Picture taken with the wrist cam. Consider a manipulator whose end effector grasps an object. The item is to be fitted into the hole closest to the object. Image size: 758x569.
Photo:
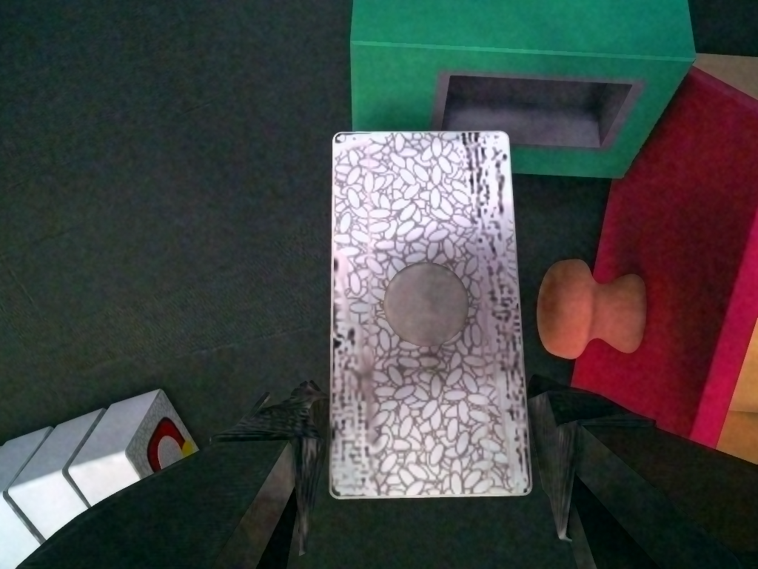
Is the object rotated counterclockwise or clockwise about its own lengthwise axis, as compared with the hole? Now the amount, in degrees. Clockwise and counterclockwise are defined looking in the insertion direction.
0°
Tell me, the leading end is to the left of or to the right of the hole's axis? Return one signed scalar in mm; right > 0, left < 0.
-23.5
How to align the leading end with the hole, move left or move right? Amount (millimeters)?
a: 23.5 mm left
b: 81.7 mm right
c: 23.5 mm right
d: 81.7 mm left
c
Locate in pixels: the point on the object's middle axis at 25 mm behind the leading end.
[420, 266]
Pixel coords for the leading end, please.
[417, 150]
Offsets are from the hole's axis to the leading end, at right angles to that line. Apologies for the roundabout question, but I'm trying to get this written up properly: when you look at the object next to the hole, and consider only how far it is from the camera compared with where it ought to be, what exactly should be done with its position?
Move it closer to the camera
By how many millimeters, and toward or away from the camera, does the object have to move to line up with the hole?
1.4 mm toward the camera.
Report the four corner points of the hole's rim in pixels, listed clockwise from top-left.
[450, 75], [633, 84], [600, 147], [439, 139]
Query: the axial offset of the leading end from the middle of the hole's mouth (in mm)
7.4
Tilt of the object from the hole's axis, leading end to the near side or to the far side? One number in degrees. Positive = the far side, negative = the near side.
-12
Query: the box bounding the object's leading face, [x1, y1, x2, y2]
[332, 129, 508, 169]
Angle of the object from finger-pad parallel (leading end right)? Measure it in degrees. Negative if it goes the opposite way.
0
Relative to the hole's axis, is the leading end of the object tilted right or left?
left
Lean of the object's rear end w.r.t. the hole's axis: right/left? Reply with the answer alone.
right
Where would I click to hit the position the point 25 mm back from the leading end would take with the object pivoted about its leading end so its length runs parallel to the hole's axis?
[413, 257]
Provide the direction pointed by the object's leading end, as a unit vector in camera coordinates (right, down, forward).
[-0.02, -0.98, 0.20]
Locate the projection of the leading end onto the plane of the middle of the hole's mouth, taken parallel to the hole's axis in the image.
[418, 121]
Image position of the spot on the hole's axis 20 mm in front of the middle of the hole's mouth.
[533, 197]
